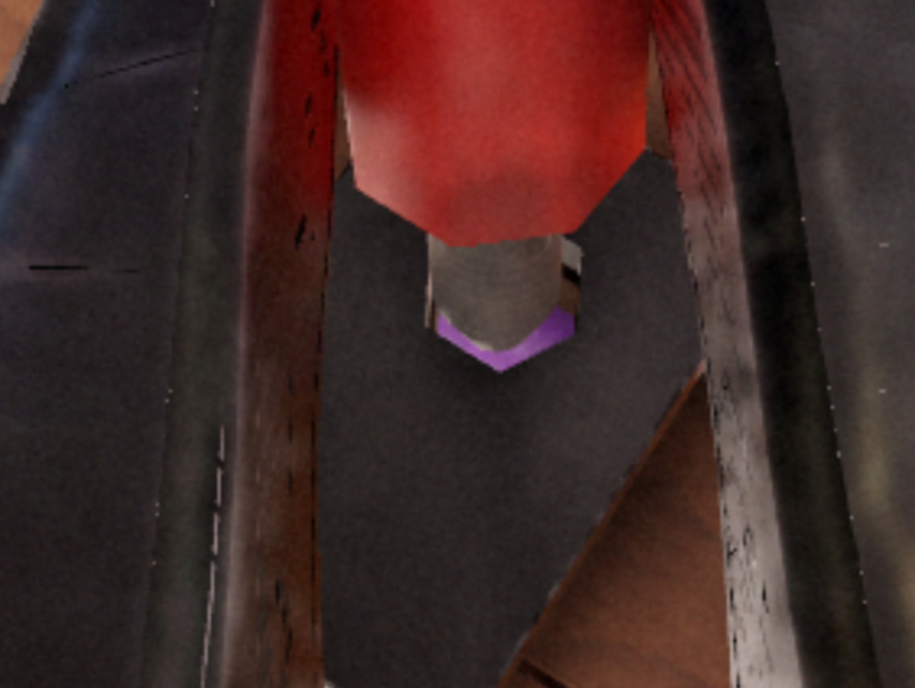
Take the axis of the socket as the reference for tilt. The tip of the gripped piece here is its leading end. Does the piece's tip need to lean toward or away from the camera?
It needs to lean away from the camera.
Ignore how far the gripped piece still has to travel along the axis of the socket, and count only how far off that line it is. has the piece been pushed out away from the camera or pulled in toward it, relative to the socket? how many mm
pulled in toward the camera, 3 mm
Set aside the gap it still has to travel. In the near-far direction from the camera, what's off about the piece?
It's too near the camera.
